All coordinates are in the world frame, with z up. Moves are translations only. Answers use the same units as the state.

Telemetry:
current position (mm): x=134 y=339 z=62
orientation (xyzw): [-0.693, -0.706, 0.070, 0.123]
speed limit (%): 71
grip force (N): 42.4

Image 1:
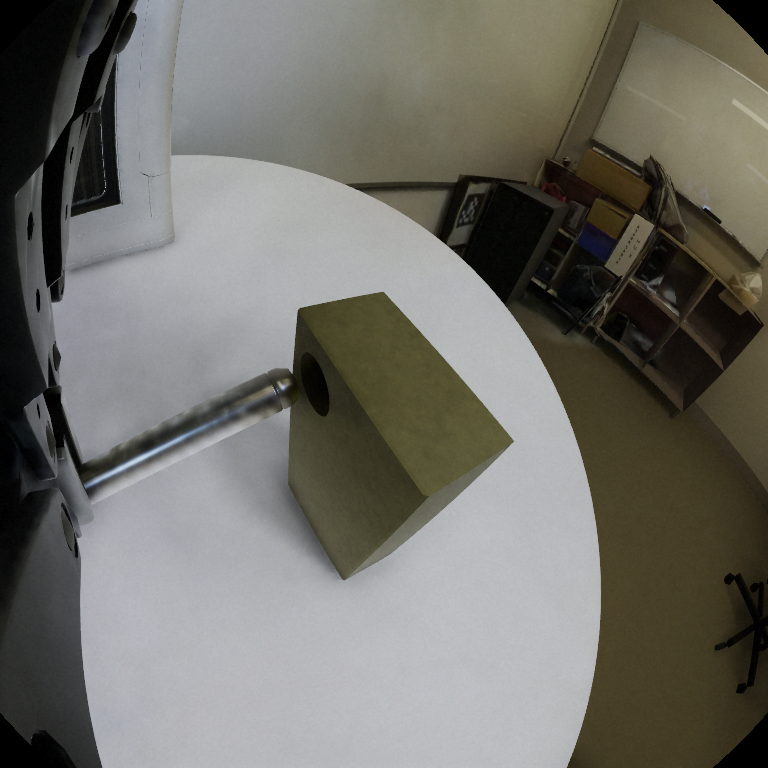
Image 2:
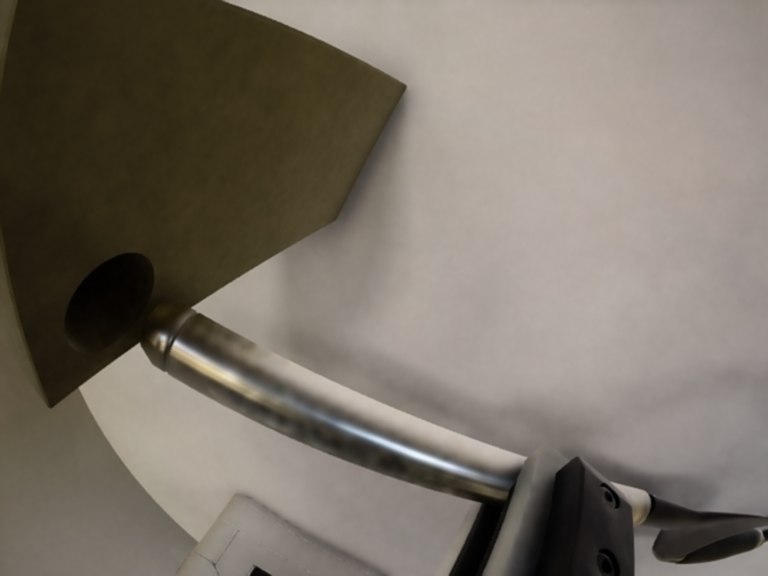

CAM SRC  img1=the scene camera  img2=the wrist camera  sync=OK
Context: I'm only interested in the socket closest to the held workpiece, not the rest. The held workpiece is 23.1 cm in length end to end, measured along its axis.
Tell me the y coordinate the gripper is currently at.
339
